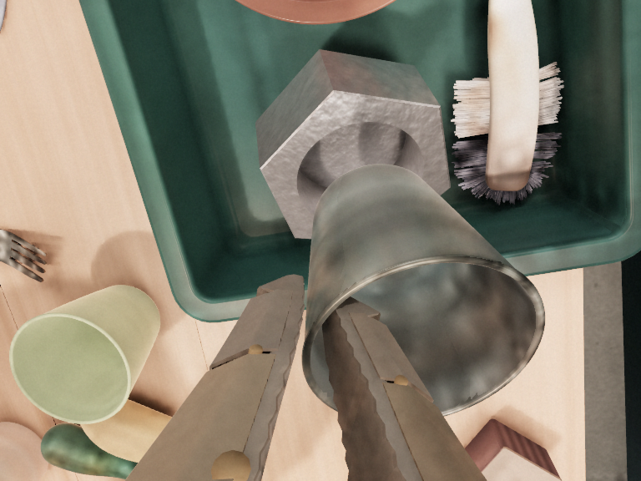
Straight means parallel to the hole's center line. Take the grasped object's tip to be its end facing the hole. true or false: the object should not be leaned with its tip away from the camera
true
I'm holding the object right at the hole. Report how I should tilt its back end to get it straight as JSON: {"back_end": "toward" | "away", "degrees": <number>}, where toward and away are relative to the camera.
{"back_end": "away", "degrees": 9}
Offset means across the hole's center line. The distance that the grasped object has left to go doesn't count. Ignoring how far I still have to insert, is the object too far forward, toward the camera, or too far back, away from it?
It's too far forward.
